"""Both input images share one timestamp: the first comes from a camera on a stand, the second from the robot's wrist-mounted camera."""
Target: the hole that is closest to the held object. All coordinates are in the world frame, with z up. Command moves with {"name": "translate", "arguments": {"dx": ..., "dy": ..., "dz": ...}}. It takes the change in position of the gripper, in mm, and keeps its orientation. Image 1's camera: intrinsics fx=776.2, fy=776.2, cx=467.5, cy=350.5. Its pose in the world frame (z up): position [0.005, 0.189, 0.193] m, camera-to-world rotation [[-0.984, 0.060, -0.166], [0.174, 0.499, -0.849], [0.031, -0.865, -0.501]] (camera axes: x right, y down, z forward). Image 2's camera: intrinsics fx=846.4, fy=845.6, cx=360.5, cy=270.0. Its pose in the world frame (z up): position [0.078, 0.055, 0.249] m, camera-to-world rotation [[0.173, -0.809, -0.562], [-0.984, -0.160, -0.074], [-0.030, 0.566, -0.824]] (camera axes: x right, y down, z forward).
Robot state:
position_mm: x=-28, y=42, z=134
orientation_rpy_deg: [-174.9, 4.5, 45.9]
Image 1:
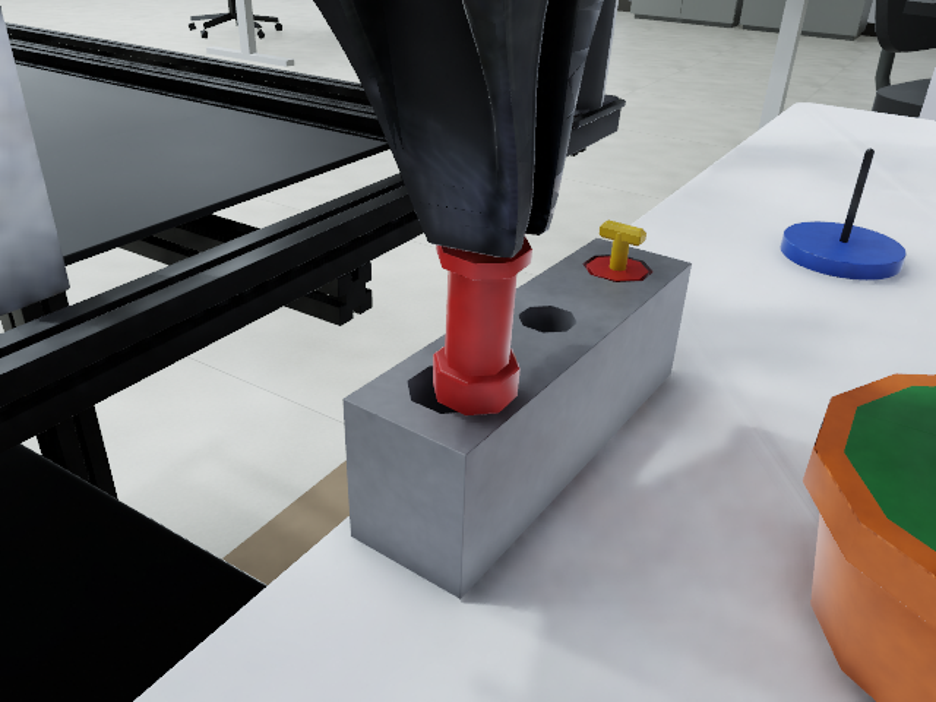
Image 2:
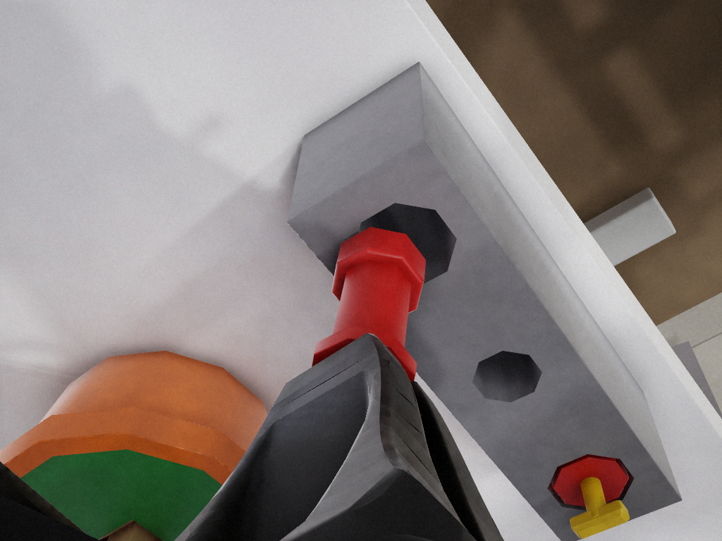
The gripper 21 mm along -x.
{"name": "translate", "arguments": {"dx": -21, "dy": 0, "dz": 0}}
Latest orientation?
[-174.9, 4.5, 45.9]
